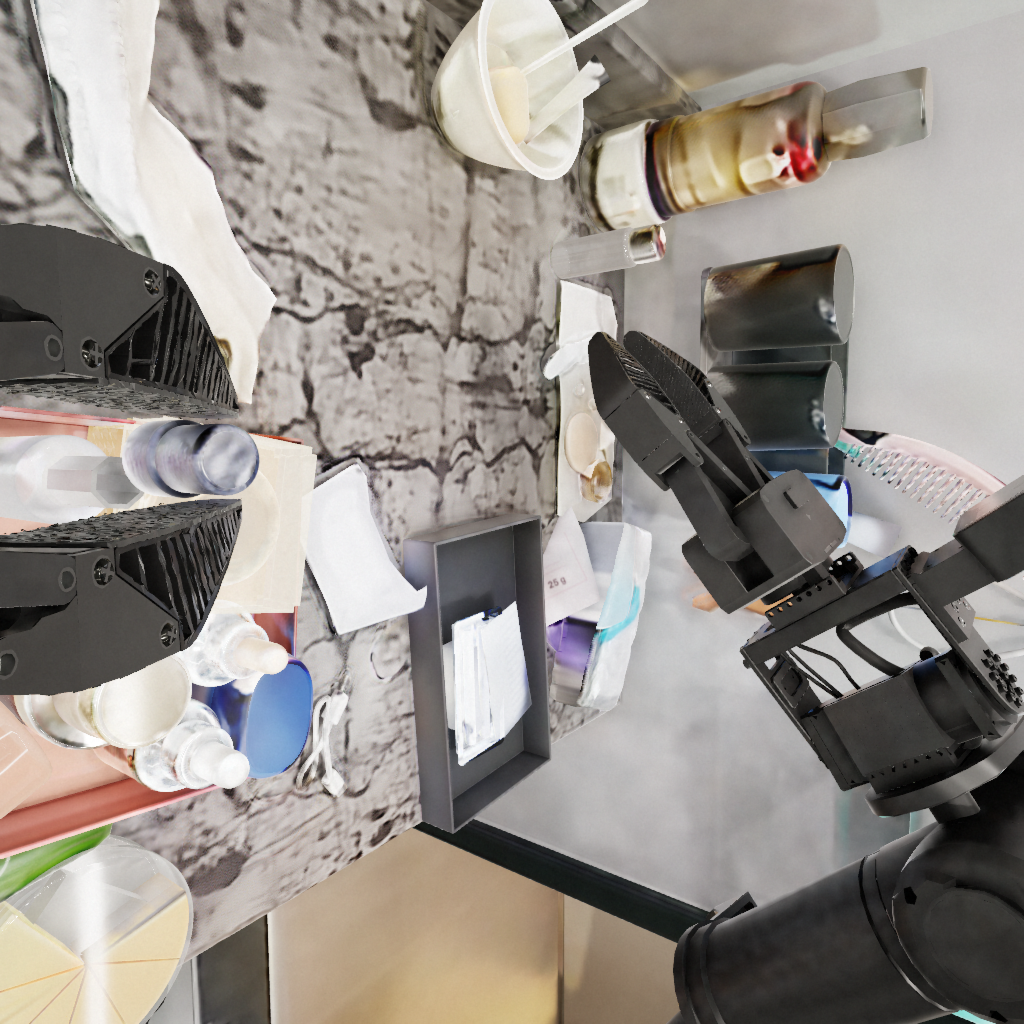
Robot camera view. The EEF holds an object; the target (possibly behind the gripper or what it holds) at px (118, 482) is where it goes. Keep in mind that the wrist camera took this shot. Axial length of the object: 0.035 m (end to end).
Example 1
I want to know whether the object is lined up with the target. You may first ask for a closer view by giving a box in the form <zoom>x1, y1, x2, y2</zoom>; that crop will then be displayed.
<zoom>40, 360, 250, 570</zoom>
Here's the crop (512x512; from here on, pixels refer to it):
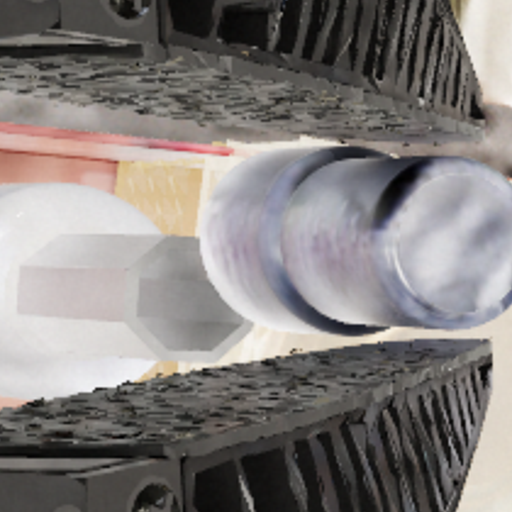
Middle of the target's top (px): (192, 299)
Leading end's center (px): (295, 240)
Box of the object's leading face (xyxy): [199, 148, 384, 332]
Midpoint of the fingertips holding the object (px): (448, 241)
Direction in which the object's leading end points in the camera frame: [-0.79, -0.05, 0.61]
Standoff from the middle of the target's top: 22 mm
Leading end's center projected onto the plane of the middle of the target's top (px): (205, 239)
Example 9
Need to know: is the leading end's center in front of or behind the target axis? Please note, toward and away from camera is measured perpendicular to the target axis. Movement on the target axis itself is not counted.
Behind
